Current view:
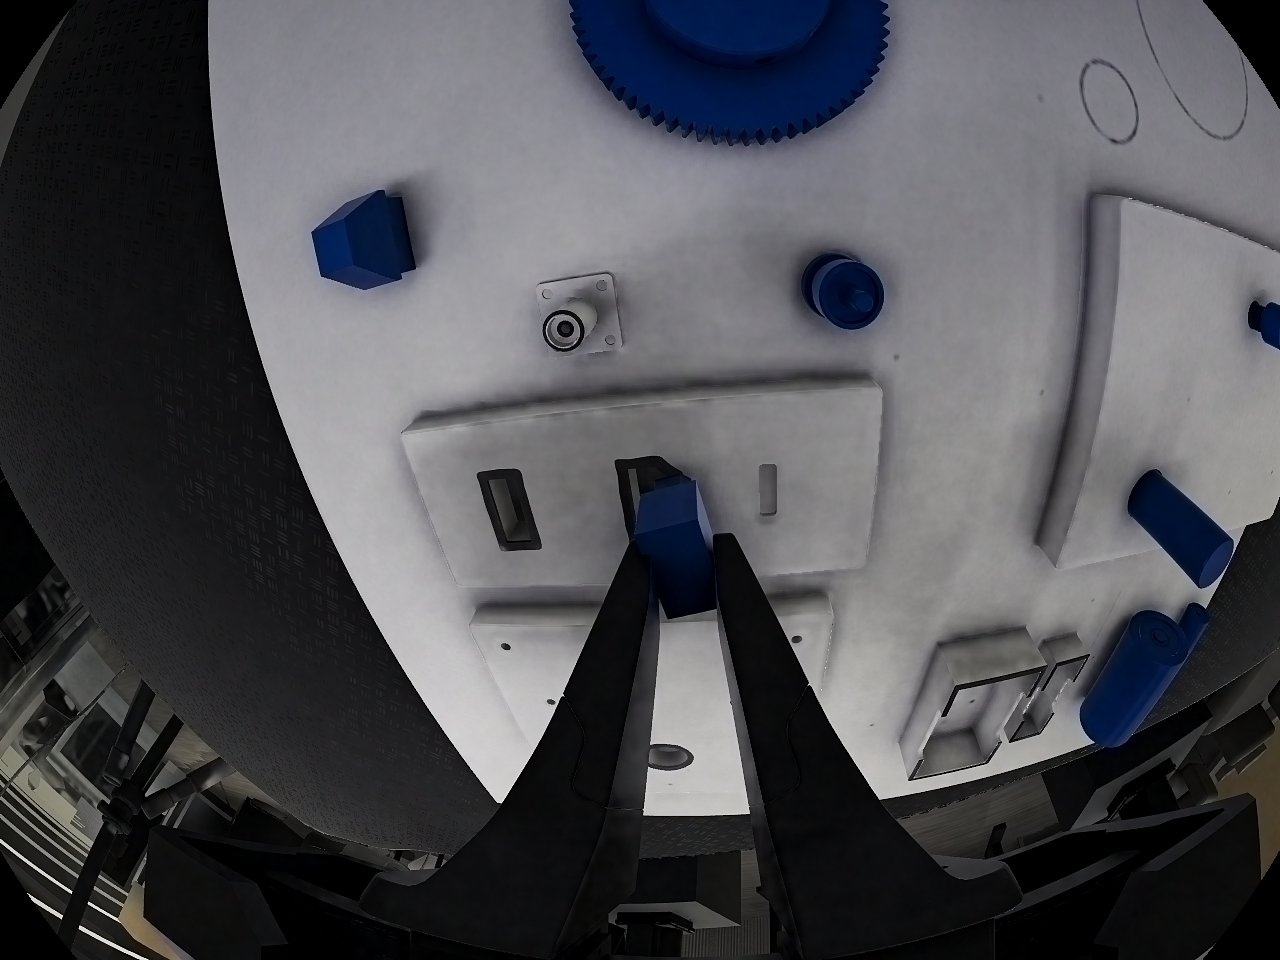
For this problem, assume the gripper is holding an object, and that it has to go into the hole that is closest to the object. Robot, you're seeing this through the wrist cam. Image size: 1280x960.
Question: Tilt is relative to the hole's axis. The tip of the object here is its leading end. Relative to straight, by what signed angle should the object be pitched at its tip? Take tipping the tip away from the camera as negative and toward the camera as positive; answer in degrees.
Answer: +4°
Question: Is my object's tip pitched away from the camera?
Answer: Yes.
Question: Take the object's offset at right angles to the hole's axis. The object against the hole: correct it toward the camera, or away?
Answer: away
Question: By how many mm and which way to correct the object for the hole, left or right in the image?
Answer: 6.9 mm left
